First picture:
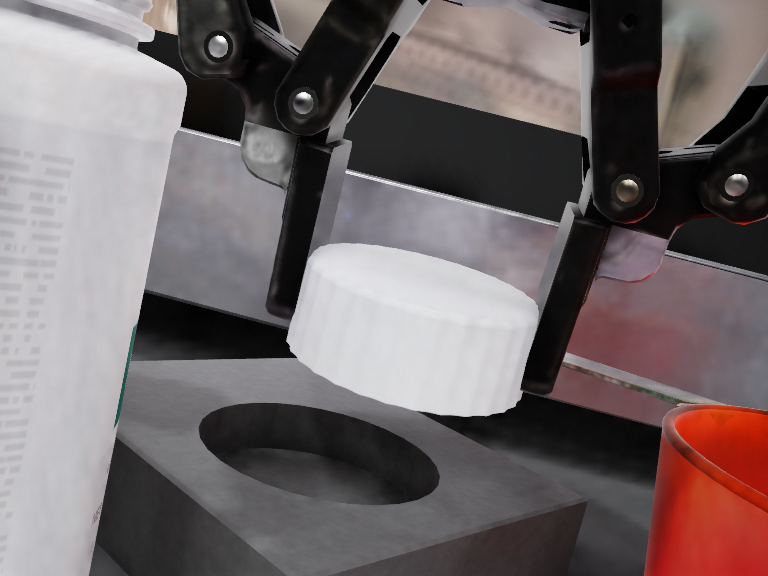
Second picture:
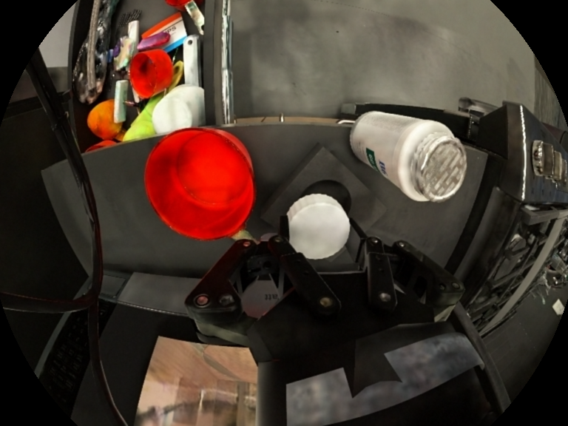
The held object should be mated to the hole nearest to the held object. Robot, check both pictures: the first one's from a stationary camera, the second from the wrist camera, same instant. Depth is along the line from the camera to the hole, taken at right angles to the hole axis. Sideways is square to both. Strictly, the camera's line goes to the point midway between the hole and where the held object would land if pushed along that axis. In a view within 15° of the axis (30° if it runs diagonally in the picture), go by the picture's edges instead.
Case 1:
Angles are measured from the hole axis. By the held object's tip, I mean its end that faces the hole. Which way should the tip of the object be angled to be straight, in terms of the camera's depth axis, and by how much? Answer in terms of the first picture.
Toward the camera, 5°
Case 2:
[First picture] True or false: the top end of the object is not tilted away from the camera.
True
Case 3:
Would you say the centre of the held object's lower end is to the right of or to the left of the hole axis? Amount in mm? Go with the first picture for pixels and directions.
Right, 13.0 mm
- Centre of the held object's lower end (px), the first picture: (404, 362)
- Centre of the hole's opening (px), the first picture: (321, 447)
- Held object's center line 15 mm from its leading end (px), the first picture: (421, 297)
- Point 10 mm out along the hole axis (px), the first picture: (331, 404)
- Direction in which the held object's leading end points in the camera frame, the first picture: [-0.24, 0.94, 0.24]
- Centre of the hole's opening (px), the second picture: (325, 206)
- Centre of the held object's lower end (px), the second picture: (315, 222)
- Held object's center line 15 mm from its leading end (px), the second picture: (318, 231)
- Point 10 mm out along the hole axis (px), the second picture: (327, 211)
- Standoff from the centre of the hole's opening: 21.7 mm
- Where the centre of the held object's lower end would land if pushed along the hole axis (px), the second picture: (311, 209)
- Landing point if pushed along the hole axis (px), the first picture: (380, 456)
